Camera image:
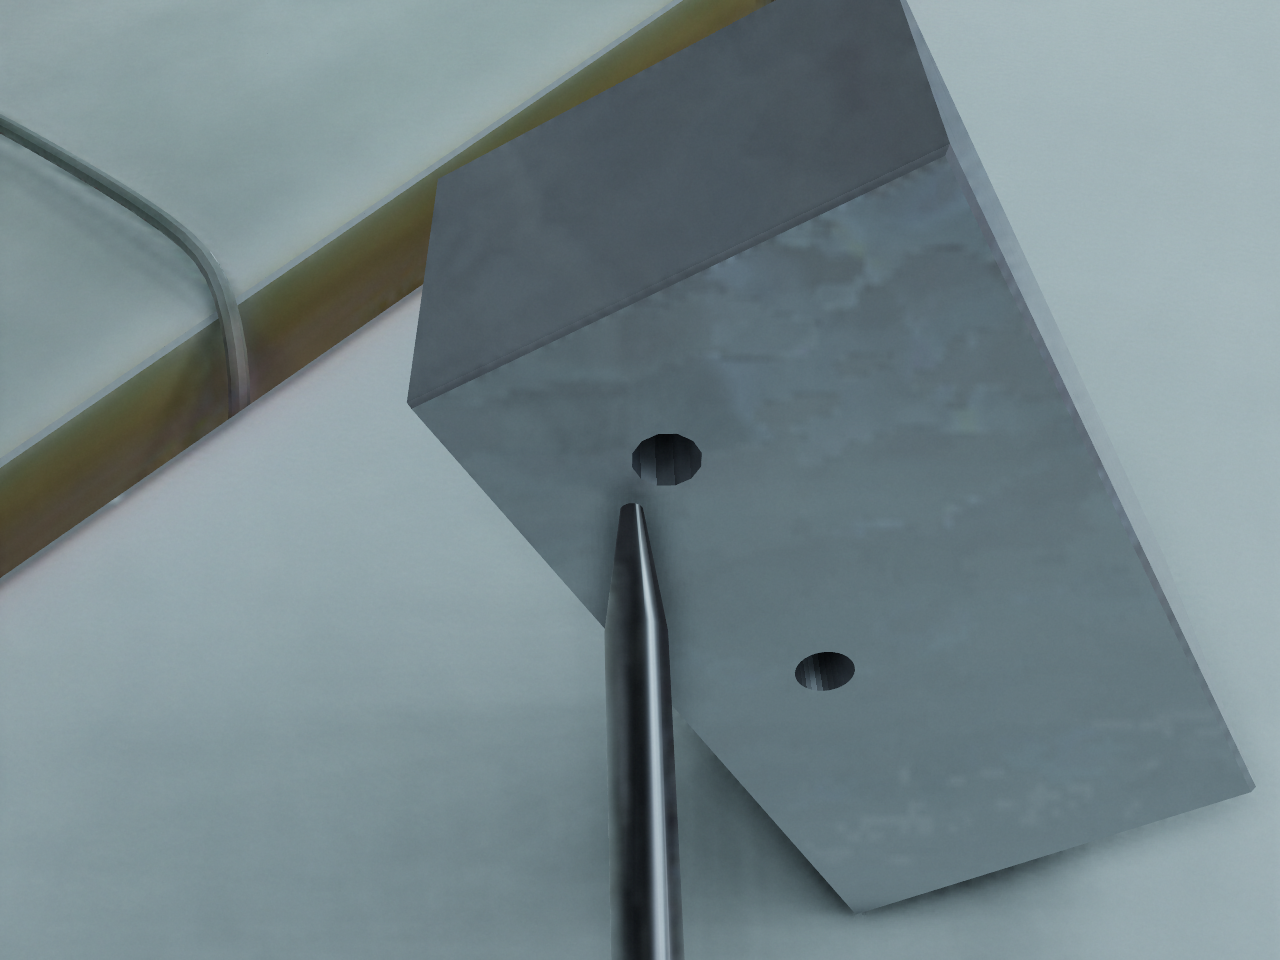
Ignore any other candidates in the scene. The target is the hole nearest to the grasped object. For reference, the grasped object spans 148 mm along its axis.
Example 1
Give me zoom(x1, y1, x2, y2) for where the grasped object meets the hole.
zoom(400, 350, 1010, 960)
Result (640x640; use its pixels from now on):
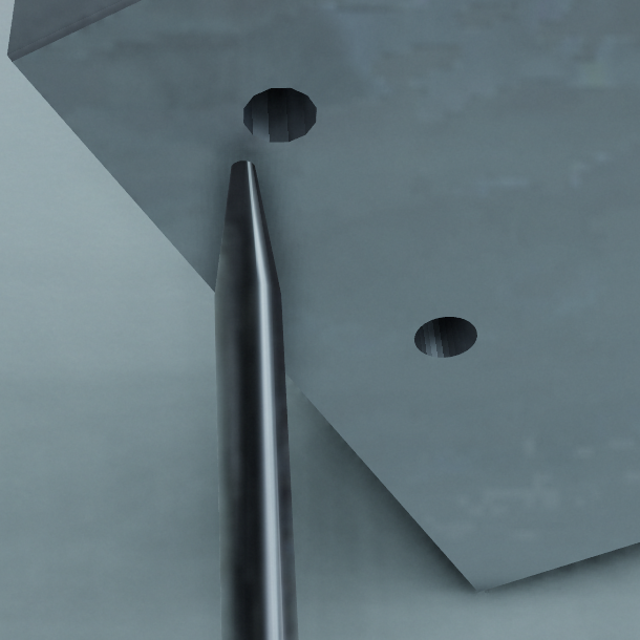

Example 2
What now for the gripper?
Swing the grasped object's back end 11° toward the viewer, pivoting on its leading end. Shift the grasped object 2.9 mm to the right and 3.8 mm toward the viewer. Then slide it straight in.
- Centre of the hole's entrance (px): (279, 115)
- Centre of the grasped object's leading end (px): (243, 167)
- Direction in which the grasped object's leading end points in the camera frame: [-0.03, -0.80, 0.59]
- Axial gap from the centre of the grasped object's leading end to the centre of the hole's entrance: 1.4 mm
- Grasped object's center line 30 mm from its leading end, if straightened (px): (253, 515)
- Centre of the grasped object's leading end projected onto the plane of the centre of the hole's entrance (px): (242, 154)
